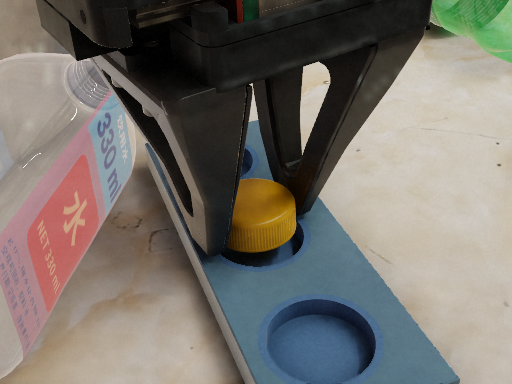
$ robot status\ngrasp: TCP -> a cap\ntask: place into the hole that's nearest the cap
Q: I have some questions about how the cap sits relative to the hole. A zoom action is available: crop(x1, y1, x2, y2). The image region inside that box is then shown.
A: crop(180, 130, 380, 330)
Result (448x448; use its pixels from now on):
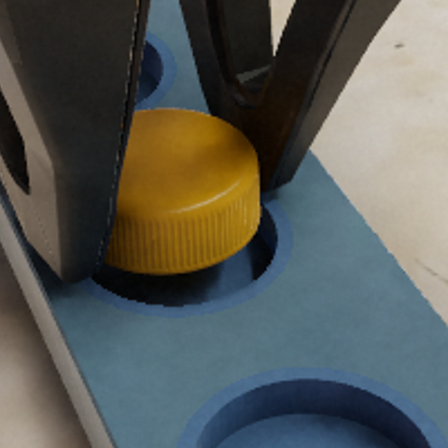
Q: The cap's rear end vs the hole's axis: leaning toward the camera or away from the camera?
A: Away
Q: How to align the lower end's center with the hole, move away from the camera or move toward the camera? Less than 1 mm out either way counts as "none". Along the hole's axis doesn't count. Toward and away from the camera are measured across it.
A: Toward
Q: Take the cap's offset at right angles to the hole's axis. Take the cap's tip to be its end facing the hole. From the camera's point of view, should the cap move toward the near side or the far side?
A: Toward the near side.
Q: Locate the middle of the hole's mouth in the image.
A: x=175, y=235
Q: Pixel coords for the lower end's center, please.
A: x=164, y=214
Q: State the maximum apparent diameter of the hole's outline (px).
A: 204
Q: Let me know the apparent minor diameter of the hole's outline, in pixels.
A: 132
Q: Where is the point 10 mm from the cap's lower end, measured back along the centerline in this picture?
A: x=162, y=161
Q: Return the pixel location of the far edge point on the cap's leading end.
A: x=163, y=160
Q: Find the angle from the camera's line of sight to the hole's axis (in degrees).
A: 50
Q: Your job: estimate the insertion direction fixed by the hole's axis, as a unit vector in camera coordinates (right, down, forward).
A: [0.02, 0.80, 0.59]
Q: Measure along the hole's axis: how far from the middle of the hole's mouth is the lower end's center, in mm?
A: 1.2 mm
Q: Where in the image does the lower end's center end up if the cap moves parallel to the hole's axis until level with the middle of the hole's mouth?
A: x=164, y=220
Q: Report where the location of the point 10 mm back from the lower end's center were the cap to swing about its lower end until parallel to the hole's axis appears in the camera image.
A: x=163, y=163
